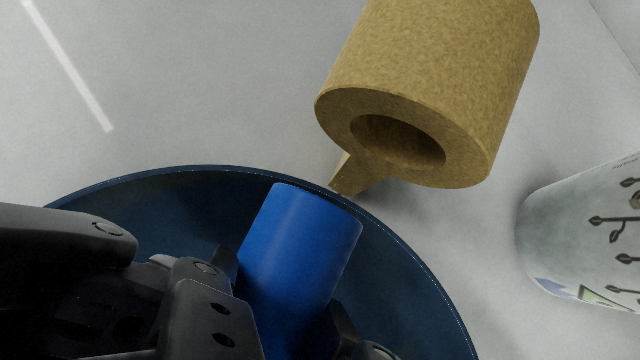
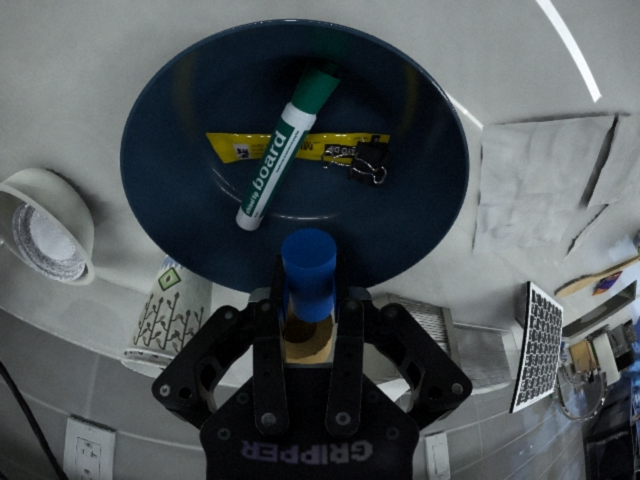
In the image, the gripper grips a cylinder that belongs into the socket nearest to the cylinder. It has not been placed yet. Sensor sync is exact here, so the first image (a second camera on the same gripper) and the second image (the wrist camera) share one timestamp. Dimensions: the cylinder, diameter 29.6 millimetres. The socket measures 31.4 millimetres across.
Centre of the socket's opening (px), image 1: [396, 144]
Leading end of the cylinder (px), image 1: [318, 205]
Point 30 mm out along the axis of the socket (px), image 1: [357, 230]
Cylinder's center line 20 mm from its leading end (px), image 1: [288, 266]
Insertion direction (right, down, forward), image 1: [0.42, -0.86, 0.28]
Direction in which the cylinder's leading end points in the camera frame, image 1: [0.43, -0.88, 0.21]
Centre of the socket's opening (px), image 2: [296, 324]
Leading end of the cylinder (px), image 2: [312, 304]
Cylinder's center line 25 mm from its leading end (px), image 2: [310, 284]
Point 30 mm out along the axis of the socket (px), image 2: [293, 308]
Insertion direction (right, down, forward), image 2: [0.00, 0.63, 0.78]
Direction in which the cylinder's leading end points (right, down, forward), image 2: [0.01, 0.68, 0.73]
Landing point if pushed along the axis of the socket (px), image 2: [313, 319]
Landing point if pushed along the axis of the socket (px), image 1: [355, 128]
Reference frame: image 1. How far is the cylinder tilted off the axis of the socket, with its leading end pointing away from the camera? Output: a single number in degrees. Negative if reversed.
-4
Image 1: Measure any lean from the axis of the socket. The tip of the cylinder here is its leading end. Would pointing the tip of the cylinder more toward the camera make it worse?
Yes
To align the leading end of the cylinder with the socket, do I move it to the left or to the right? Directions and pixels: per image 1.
Right
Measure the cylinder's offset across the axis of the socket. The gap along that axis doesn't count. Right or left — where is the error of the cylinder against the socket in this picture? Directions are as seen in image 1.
Left
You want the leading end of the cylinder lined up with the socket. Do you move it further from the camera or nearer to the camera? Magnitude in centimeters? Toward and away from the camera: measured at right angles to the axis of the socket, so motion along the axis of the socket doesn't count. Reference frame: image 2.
0.30 cm nearer
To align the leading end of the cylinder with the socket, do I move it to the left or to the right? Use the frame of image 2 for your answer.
Left
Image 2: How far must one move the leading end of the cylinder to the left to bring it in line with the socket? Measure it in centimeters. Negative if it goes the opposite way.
1.34
